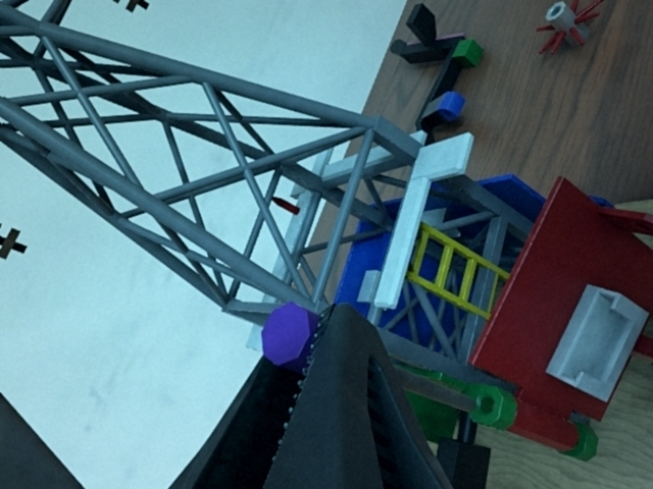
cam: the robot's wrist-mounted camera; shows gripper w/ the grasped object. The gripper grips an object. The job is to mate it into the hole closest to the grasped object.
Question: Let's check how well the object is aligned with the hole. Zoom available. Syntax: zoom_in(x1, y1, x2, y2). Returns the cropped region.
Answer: zoom_in(420, 360, 530, 470)
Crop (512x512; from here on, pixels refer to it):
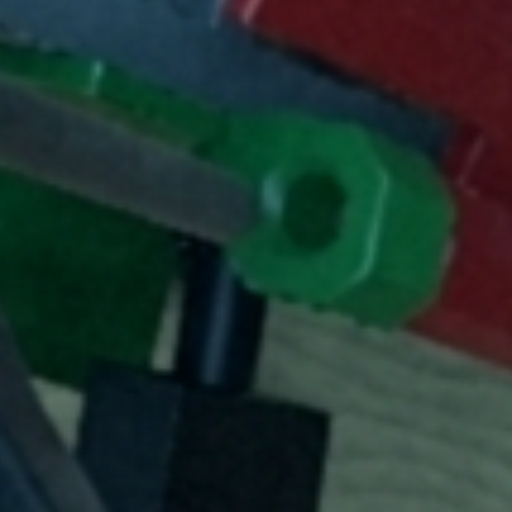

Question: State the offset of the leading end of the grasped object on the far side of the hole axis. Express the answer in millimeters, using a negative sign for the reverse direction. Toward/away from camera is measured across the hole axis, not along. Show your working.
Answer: Leading end at [249, 217], hole at [302, 207]
Gap along the axis ≈ 3.9 mm
Pushed straight in, it lands at [278, 228]
Its miss has a component of 16.5 px away from the camera
Scale that way ≈ 9.23 px/mm
Offset = 16.5 / 9.23 = 1.8 mm
=> 1.8

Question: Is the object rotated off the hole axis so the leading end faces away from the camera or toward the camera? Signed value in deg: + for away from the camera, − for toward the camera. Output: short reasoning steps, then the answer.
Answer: If it were straight, the object would be seen about 41° from end-on
It's seen about 22° from end-on
Its rear end leans 41 - 22 = 19° toward the camera, so its leading end points away from the camera
=> 19

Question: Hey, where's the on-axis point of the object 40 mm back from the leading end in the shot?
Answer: [50, 140]

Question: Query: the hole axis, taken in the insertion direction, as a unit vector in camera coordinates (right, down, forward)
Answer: [0.78, 0.40, 0.47]

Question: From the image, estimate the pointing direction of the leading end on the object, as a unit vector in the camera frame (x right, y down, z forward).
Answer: [0.58, 0.37, 0.72]
